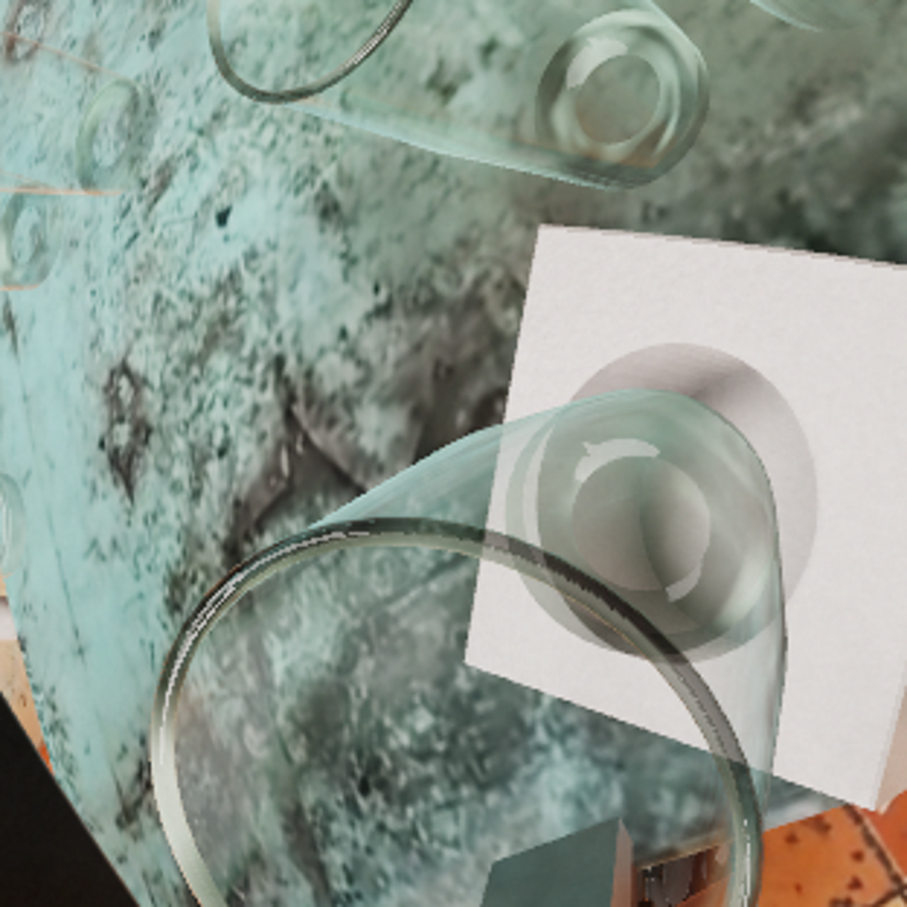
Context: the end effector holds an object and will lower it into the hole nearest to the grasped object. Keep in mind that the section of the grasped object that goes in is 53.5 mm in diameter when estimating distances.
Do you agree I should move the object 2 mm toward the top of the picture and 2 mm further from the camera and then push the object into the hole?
No. Tilt the object's tail end 15.6 degrees toward the top of the picture and 20.0 degrees further from the camera, pivoting on its leading end. Then make that move, and slide it straight in.

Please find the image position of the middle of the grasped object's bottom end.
(646, 515)

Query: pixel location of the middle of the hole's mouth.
(667, 503)

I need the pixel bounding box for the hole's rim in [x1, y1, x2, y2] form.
[536, 343, 817, 664]

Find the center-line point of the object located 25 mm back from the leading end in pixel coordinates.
(616, 558)

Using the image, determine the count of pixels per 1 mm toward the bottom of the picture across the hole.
5.4

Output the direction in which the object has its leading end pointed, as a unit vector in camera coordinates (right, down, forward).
[0.22, -0.42, 0.88]

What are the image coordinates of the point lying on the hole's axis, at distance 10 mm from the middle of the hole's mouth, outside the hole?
(639, 502)

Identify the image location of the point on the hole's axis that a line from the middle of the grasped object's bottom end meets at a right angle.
(637, 502)

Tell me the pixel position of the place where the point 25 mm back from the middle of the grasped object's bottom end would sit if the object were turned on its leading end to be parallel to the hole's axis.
(564, 513)

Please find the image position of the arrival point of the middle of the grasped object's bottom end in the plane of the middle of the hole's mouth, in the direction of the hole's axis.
(676, 515)
